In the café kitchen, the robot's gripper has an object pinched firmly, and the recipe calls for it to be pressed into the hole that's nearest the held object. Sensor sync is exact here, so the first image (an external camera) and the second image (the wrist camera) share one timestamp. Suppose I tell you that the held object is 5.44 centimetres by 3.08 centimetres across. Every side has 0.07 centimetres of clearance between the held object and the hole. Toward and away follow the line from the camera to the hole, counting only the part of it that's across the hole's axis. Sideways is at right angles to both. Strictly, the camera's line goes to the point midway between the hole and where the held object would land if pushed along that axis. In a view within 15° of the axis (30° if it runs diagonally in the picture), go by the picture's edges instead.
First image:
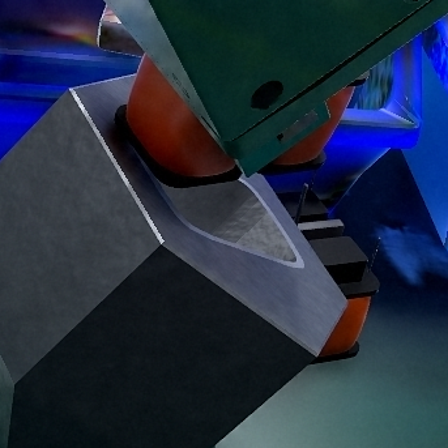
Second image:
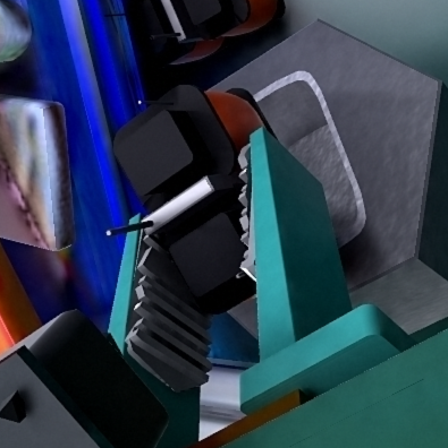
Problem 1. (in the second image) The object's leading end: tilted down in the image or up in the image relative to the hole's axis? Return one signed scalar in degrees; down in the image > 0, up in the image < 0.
-17

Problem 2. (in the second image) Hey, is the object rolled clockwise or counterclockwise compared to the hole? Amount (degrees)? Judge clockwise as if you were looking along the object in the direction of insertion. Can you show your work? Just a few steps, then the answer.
Across its leading end, its midline runs from (204, 109) to (297, 272)
Matched to the hole, that would run from (206, 108) to (295, 273)
So it's rolled about 1° counterclockwise
Answer: Counterclockwise, 1°

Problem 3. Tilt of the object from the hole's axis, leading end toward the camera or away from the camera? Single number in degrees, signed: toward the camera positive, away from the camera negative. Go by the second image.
-21
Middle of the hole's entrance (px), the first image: (220, 202)
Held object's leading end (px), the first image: (221, 140)
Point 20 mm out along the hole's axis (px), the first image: (275, 150)
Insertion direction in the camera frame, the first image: [-0.70, 0.65, 0.30]
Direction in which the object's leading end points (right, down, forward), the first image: [-0.35, 0.72, 0.60]
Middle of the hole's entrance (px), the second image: (288, 169)
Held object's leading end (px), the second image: (250, 190)
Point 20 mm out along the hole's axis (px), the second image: (252, 142)
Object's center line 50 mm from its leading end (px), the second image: (153, 209)
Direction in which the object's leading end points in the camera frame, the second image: [0.37, -0.11, 0.92]
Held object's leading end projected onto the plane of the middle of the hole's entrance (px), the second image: (273, 204)
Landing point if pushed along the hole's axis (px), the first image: (188, 173)

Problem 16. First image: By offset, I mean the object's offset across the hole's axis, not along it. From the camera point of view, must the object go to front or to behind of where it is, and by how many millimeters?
To behind, 2.2 mm
